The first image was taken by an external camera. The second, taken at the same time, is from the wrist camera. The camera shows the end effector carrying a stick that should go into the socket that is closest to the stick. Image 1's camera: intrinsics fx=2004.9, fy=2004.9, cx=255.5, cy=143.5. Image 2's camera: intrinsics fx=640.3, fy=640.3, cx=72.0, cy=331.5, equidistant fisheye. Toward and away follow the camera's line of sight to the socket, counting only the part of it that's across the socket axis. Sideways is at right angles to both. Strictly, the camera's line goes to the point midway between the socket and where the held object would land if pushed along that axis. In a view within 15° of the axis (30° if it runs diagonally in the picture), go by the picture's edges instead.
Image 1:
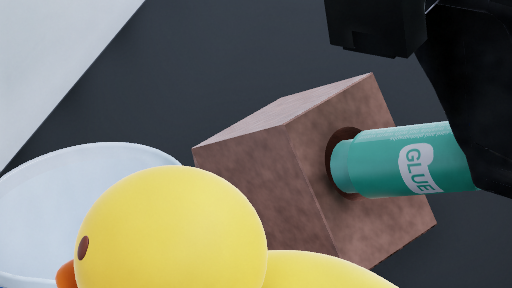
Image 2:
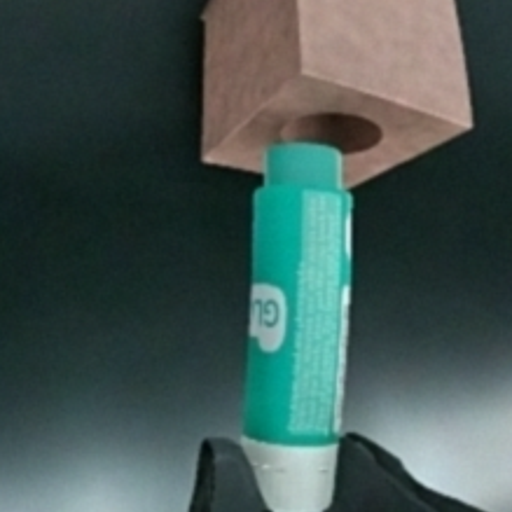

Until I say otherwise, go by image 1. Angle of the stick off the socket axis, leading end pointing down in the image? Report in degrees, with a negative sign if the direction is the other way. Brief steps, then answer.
Leading end at (348, 166)
30 mm back along its center line: (430, 158)
If it were straight, that would be at (422, 149)
The difference has a component of 11.0 px down in the image
At about 3.71 px/mm, that's 11.0 / 3.71 = 3.0 mm
Its rear end leans asin(3.0 / 30) = 6° that way, so its leading end points up in the image
Answer: -6
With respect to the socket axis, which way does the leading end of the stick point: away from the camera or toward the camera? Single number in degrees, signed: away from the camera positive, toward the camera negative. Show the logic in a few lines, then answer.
Leading end at (348, 166)
30 mm back along its center line: (430, 158)
If it were straight, that would be at (422, 149)
The difference has a component of 6.9 px away from the camera
At about 2.62 px/mm, that's 6.9 / 2.62 = 2.6 mm
Its rear end leans asin(2.6 / 30) = 5° that way, so its leading end points toward the camera
Answer: -5
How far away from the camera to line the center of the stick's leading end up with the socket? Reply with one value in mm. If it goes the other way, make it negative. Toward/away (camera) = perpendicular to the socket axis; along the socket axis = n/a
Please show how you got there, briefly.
Image 1: leading end at (348, 166), socket at (353, 163)
Image 2: leading end at (302, 153), socket at (332, 135)
Let g be the gap along the axis, d the offset away from image 1's camera, and s the offset downward in image 1
s ≈ 0.4 mm
In image 1 it looks -1.5 mm out along the axis: 0.68 g + 0.73 d = -1.5
In image 2 it looks -6.0 mm across the axis (right is positive): 0.69 d - 0.72 s = -6.0
Solving: g = 6.7 mm, d = -8.3 mm
Answer: 8.3
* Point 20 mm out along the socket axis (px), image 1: (401, 152)
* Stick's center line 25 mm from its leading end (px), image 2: (300, 279)
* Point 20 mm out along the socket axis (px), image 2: (333, 227)
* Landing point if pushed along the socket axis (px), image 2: (302, 124)
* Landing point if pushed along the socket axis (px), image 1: (333, 170)
